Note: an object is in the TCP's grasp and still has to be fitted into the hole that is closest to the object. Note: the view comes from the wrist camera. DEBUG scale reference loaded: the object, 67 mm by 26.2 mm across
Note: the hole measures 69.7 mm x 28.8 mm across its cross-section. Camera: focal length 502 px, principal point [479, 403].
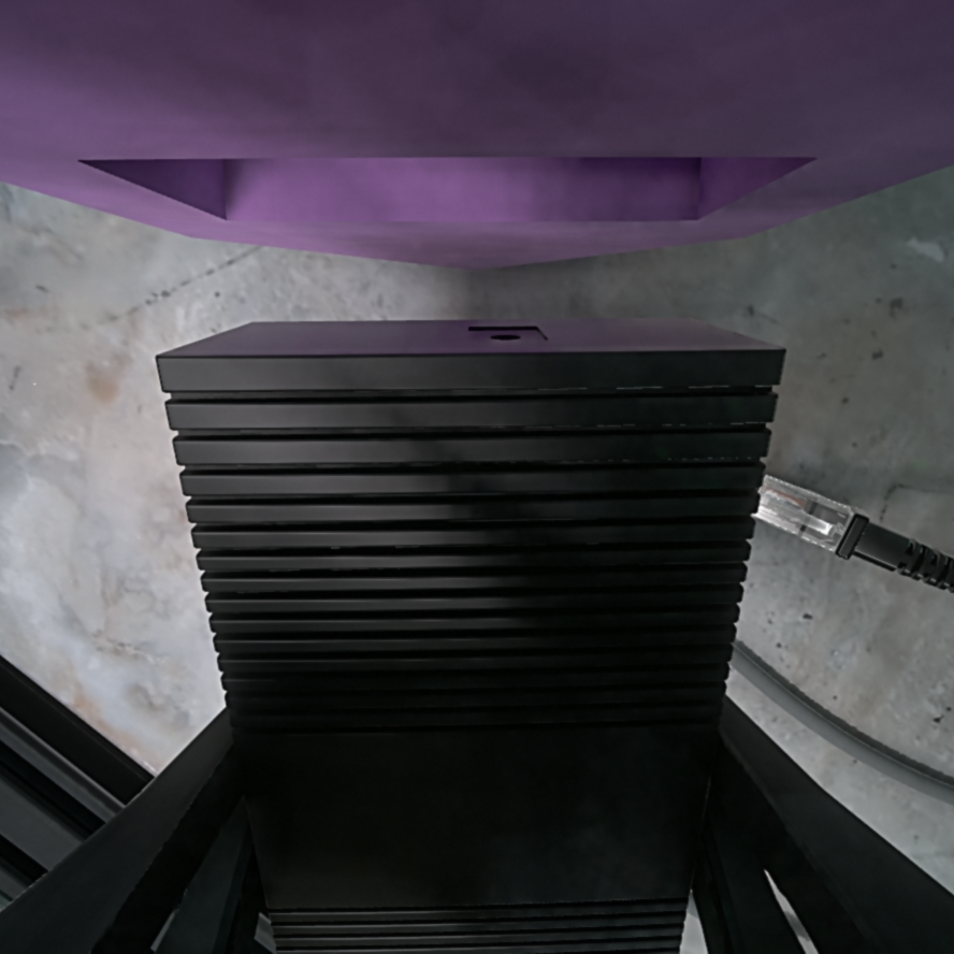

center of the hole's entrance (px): [452, 197]
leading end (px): [473, 332]
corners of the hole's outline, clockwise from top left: [71, 158], [822, 156], [695, 221], [229, 221]
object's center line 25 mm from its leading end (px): [475, 505]
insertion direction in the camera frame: [0.00, -0.99, -0.15]
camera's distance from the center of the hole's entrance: 6.6 cm
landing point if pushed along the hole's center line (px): [473, 200]

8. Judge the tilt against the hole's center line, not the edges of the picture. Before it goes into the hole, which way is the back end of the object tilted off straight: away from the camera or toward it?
The back end is tilted 8° away from the camera.

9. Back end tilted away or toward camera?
away

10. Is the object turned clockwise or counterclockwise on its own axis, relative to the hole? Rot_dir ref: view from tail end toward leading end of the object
clockwise

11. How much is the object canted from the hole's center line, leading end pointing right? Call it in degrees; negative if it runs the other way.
-1

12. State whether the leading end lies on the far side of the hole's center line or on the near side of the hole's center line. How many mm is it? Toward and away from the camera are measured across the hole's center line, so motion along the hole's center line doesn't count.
far side, 2 mm

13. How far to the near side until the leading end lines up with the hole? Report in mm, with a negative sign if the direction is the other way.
2

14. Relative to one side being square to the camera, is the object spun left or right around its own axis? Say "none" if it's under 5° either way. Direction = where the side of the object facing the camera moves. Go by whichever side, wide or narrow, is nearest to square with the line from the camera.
none
